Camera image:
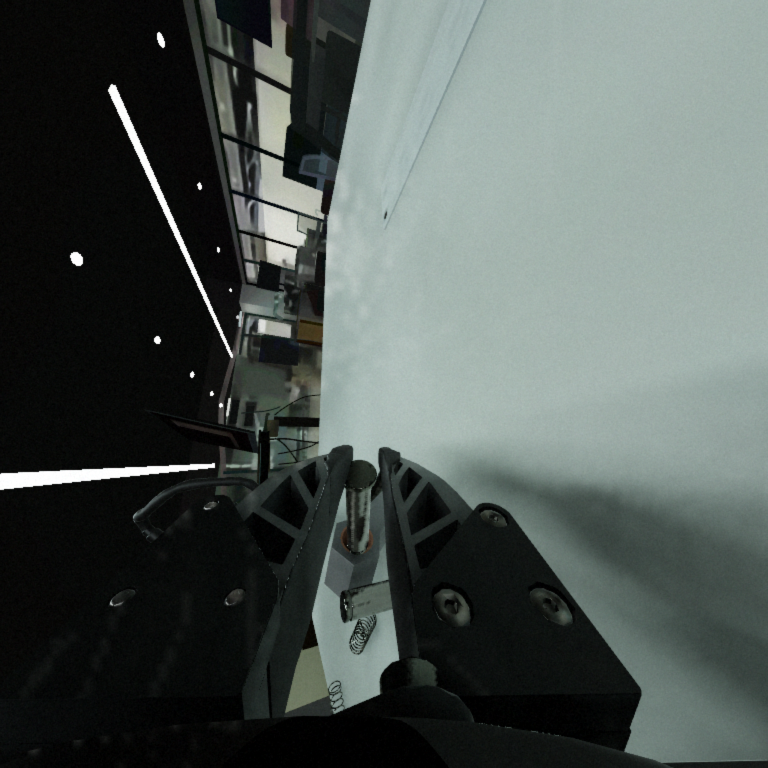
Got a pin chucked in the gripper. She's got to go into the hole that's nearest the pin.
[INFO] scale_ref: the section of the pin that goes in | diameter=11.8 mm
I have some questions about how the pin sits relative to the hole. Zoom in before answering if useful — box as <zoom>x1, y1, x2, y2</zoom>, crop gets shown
<zoom>270, 470, 420, 620</zoom>
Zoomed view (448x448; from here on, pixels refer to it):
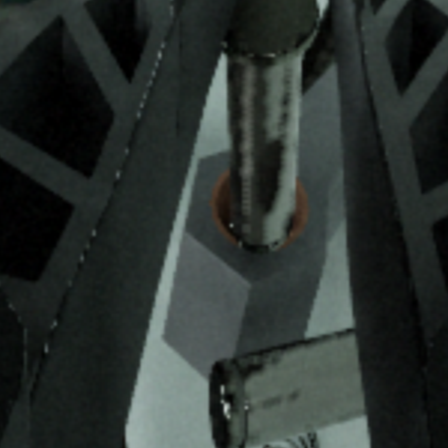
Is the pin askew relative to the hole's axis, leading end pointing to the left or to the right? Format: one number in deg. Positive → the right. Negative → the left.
7
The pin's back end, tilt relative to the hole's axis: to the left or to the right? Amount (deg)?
7 degrees left
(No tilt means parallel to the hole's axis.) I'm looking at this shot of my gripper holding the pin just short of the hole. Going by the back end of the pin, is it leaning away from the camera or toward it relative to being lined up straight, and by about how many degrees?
Toward the camera, 12°
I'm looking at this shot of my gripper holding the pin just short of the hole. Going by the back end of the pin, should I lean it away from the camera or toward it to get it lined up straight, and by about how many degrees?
Away from the camera, 12°
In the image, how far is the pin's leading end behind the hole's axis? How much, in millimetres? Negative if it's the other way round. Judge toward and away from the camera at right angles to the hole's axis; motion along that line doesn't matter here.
-7
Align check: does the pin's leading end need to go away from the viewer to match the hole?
Yes
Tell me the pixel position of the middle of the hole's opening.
[260, 203]
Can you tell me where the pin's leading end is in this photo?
[262, 221]
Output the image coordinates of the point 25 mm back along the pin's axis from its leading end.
[263, 142]
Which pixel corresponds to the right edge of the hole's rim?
[303, 214]
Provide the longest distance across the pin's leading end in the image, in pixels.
68
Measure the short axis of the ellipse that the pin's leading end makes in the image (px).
62
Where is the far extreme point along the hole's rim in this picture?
[269, 165]
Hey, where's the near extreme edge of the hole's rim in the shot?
[250, 245]
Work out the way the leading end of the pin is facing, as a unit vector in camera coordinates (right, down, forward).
[-0.06, 0.87, 0.49]
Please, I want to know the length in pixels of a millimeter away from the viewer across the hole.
4.6
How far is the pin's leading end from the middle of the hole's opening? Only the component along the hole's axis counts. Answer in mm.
4 mm
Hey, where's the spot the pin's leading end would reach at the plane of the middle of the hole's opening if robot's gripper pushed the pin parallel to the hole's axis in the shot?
[258, 236]
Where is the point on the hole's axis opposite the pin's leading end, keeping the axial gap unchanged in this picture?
[263, 188]
